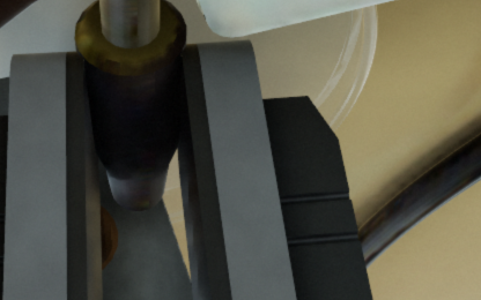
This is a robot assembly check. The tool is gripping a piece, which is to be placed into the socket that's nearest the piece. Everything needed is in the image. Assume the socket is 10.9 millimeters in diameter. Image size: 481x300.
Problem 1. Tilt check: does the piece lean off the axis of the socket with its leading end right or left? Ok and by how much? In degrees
Right, 1 degree
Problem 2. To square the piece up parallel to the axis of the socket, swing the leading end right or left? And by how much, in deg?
Left, 1 degree
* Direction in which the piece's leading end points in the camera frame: [0.00, 0.53, 0.85]
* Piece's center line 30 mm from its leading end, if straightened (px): [136, 24]
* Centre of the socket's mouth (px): [69, 238]
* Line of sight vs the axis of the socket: 27 degrees
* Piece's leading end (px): [138, 190]
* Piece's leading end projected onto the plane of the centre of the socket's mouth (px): [138, 225]
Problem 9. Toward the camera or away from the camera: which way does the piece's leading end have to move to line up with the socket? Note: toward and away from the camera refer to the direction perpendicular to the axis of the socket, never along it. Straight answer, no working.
Toward
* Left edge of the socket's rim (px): [25, 241]
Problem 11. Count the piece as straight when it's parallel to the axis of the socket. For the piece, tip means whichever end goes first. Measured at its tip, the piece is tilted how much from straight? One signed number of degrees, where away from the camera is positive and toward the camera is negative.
-2°
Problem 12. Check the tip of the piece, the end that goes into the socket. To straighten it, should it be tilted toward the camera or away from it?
Away from it
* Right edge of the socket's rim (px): [114, 234]
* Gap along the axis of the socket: 8.7 mm
